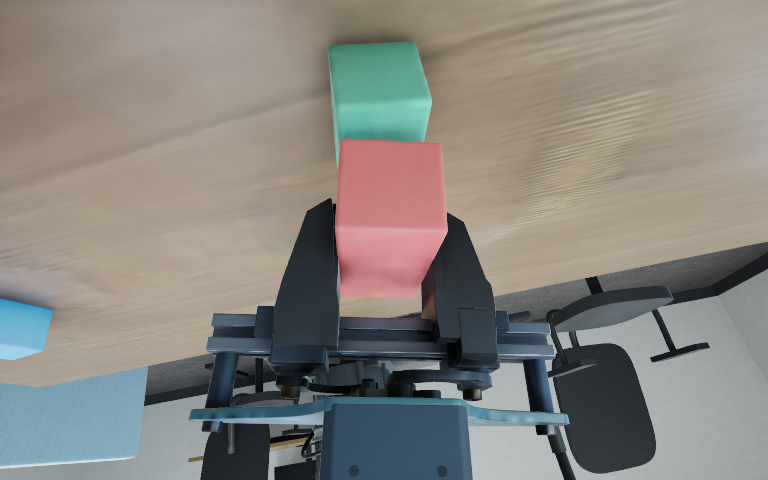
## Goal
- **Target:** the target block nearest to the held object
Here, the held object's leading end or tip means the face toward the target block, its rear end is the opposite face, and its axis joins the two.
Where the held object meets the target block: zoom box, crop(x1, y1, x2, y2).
crop(240, 50, 500, 310)
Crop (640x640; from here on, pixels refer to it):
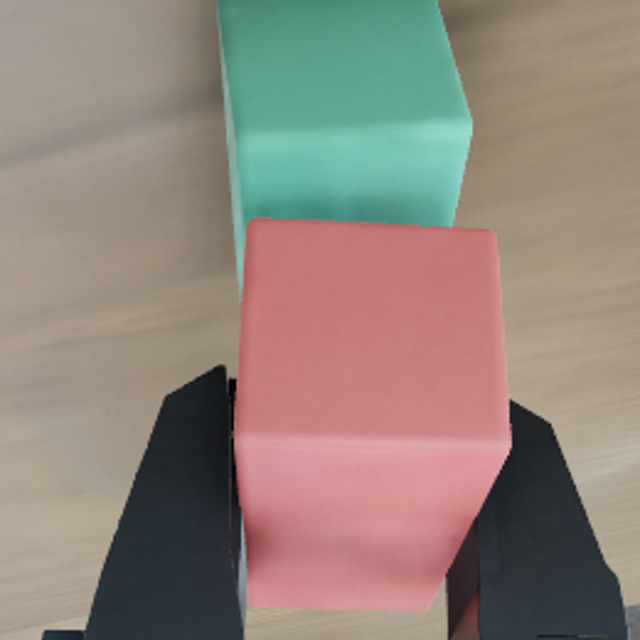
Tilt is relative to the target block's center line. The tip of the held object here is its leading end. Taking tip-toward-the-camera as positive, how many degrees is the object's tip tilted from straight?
2 degrees
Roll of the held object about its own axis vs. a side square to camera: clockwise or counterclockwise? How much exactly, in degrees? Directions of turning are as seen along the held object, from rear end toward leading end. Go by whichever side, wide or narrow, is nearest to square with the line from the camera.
clockwise, 4°
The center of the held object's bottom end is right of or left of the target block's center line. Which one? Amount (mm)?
left, 0.7 mm
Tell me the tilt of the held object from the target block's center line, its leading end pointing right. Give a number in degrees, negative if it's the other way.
+9
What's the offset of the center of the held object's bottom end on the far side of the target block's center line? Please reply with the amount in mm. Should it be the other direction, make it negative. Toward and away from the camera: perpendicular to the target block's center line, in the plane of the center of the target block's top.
-0.6
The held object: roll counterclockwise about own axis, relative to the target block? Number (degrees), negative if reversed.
-1
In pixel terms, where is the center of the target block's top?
(347, 290)
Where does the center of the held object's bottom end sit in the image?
(354, 354)
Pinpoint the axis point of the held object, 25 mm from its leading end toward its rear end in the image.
(353, 515)
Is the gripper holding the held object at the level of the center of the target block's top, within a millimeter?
no
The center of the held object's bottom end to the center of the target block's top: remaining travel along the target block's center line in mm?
11.9 mm
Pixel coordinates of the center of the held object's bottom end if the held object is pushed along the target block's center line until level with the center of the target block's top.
(342, 288)
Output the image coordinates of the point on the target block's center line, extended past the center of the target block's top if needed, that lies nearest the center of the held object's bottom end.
(359, 355)
